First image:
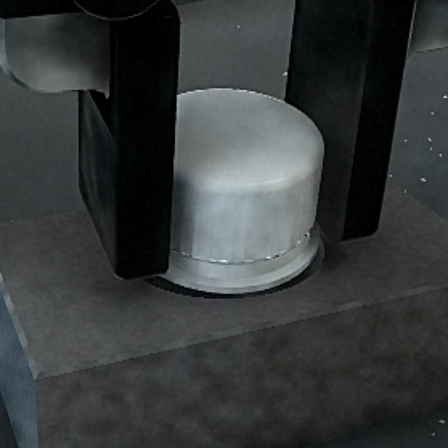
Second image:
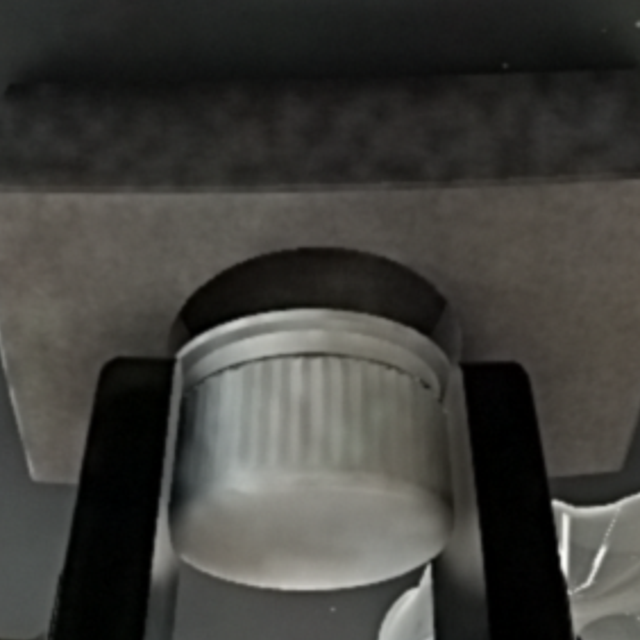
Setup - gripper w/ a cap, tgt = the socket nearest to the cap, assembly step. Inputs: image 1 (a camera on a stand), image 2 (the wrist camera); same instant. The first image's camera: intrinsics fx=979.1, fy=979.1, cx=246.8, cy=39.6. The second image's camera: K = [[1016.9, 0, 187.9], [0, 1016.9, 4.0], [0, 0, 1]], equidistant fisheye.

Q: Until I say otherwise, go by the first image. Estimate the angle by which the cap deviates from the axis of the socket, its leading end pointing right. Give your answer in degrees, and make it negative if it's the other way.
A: -4
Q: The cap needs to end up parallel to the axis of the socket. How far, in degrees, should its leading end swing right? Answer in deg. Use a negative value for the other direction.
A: 4
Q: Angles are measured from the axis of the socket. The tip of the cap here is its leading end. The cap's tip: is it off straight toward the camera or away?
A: Away, by 12°.
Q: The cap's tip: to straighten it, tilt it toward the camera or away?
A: Toward, by 12°.
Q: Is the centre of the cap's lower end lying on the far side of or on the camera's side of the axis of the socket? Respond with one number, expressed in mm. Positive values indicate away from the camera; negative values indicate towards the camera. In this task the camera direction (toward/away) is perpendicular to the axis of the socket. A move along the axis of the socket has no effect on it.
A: -0.7
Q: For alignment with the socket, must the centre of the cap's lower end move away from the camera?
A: yes
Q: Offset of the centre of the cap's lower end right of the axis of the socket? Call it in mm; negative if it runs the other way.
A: -0.3
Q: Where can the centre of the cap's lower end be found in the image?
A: [222, 230]
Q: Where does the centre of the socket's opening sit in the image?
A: [224, 247]
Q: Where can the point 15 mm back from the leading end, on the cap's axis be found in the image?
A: [230, 140]
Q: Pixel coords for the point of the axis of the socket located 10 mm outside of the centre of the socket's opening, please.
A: [224, 182]
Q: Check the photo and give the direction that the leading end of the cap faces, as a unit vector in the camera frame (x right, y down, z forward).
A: [-0.08, 0.89, 0.44]
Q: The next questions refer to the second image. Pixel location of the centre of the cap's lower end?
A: [309, 387]
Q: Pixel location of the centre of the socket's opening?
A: [314, 361]
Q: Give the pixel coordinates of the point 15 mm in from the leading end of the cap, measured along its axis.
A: [307, 530]
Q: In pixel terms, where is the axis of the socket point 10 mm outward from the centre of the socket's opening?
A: [316, 438]
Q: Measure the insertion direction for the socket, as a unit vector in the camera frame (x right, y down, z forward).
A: [0.08, -0.42, 0.91]
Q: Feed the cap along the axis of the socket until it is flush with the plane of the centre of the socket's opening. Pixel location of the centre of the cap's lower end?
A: [309, 365]
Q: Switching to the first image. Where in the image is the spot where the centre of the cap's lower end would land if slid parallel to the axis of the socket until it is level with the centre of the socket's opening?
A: [222, 250]
